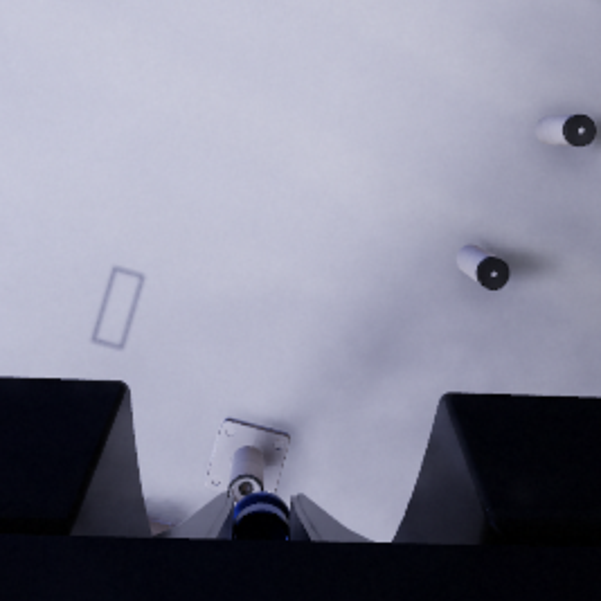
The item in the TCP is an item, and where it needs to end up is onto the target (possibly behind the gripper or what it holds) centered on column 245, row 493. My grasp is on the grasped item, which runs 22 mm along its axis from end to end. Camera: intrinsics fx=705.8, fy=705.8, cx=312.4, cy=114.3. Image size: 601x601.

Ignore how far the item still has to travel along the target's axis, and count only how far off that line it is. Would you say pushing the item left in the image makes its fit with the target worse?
No

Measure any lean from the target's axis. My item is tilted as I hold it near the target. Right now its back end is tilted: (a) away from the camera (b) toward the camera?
b

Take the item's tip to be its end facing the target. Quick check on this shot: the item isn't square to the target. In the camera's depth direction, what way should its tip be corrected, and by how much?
Toward the camera, 16°
